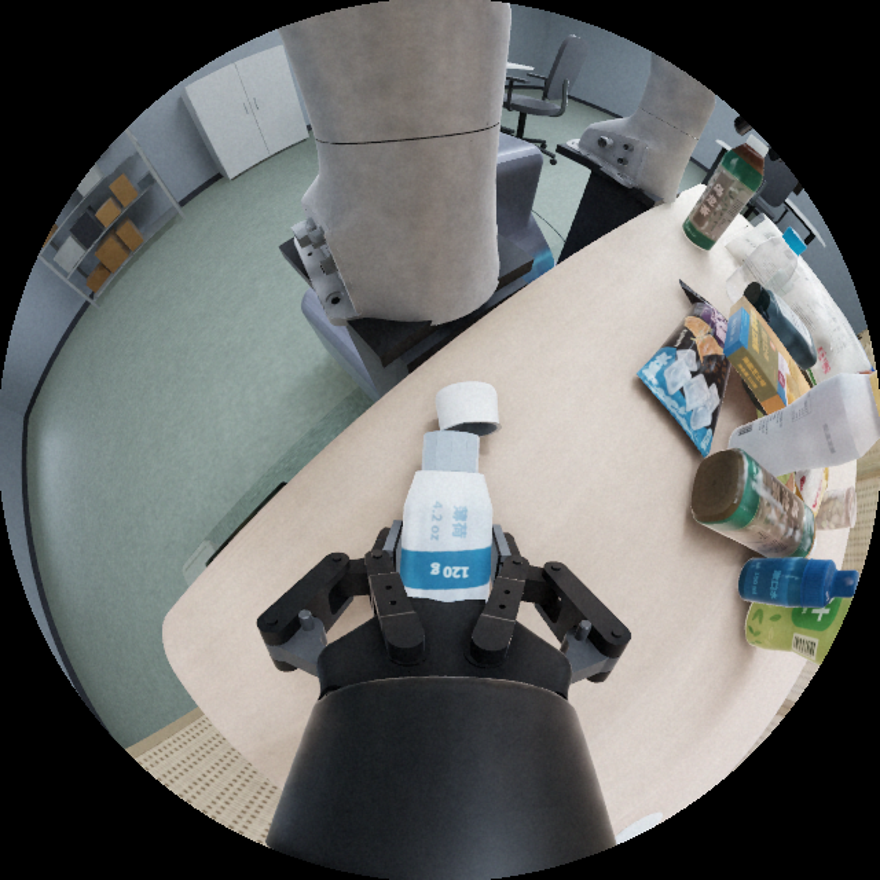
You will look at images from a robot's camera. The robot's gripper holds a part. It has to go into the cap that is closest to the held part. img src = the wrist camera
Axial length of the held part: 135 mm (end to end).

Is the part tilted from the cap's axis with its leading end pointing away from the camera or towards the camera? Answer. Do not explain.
towards

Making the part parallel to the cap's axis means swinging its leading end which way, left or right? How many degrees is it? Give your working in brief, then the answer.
Leading end at [451, 436]
50 mm back along its center line: [447, 522]
If it were straight, that would be at [459, 522]
The difference has a component of 12.6 px left
At about 1.77 px/mm, that's 12.6 / 1.77 = 7.1 mm
Its back end leans asin(7.1 / 50) = 8° that way, so its leading end points right
So: 8° left
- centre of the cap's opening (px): [470, 431]
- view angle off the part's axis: 79°
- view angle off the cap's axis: 74°
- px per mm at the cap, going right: 1.6
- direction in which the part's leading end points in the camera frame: [0.05, -0.98, 0.17]
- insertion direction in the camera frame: [-0.09, -0.96, 0.25]
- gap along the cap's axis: 4.6 mm
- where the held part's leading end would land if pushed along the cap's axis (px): [450, 428]
